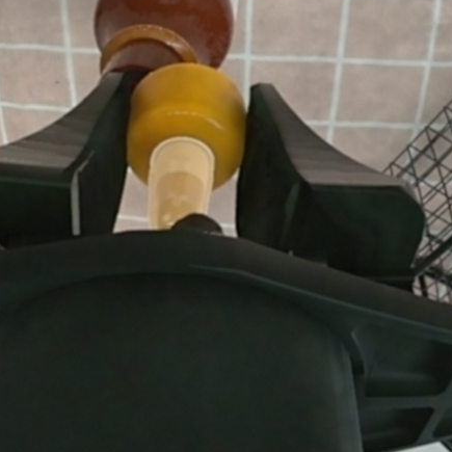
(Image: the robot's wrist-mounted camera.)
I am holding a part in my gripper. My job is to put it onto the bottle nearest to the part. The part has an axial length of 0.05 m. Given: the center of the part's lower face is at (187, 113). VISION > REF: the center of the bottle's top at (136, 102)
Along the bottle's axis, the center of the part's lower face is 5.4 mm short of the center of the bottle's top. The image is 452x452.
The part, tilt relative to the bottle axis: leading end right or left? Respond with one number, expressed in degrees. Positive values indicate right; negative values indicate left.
-5
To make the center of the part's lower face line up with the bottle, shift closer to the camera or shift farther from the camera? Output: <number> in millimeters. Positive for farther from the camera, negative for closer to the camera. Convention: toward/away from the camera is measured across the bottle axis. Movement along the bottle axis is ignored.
4.8
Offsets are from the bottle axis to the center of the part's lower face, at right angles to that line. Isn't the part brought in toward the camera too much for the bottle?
Yes
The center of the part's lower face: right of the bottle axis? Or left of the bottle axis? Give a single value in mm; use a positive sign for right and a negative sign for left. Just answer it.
14.5
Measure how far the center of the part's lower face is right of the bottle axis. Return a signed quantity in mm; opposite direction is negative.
14.5
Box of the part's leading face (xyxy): [128, 62, 245, 159]
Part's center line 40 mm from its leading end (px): (180, 212)
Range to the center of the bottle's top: 18.5 cm
